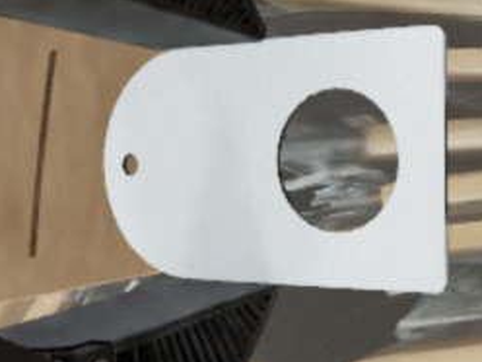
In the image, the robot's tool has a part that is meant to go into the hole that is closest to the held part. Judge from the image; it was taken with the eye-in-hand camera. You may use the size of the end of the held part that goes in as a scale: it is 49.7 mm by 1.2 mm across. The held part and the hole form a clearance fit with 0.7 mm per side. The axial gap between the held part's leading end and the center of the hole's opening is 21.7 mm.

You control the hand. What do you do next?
Tilt the part's tail end 8° toward the bottom of the picture and 8° to the far side, pivoting on its leading end. Then push it straight in.
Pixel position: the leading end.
[105, 165]
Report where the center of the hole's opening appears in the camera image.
[41, 154]
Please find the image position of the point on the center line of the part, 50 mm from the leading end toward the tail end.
[276, 161]
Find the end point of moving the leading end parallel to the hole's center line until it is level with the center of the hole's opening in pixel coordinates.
[40, 153]
